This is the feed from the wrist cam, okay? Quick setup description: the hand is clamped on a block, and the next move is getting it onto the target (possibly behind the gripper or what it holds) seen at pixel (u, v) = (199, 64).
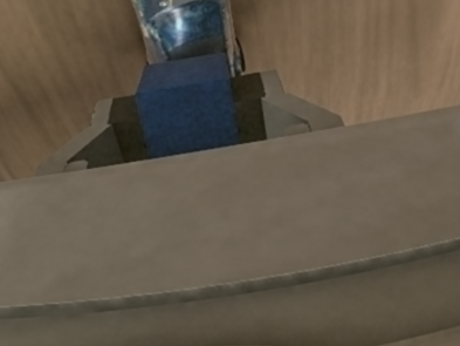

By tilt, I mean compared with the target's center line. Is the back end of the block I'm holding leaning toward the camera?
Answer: Yes.
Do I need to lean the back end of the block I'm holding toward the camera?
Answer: No.
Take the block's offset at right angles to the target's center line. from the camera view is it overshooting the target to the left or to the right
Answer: to the left
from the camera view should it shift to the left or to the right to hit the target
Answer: to the right
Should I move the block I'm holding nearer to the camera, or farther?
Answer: I should move it nearer.
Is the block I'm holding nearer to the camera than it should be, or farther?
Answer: It's farther than it should be.
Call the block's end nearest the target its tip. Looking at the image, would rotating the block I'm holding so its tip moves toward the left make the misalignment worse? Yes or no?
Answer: No
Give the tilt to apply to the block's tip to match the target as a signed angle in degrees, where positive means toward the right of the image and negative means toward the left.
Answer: -7°
